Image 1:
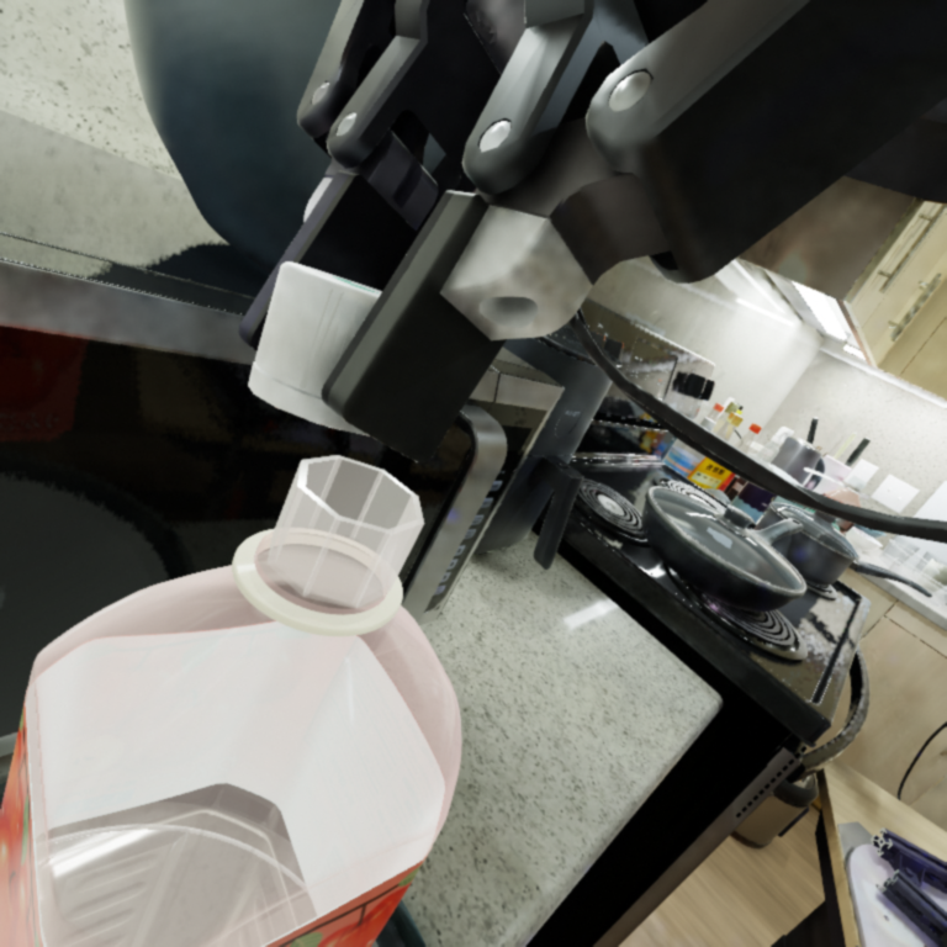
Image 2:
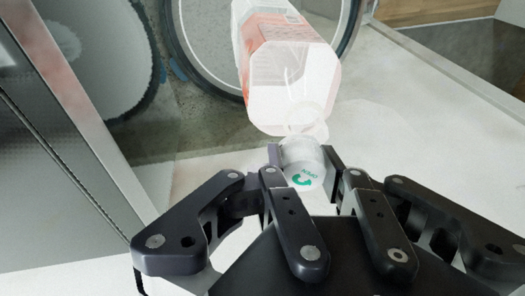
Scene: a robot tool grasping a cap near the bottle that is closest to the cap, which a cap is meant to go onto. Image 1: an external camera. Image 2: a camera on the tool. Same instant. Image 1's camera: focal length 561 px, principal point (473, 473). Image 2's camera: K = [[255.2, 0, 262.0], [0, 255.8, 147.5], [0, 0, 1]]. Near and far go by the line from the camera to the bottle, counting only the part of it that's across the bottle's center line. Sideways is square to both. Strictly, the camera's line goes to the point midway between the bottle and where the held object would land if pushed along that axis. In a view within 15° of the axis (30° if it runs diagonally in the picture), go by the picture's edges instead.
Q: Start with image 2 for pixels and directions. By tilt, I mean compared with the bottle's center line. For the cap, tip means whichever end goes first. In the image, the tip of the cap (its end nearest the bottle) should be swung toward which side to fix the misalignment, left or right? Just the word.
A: left

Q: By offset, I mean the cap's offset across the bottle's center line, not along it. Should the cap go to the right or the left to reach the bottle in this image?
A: The right
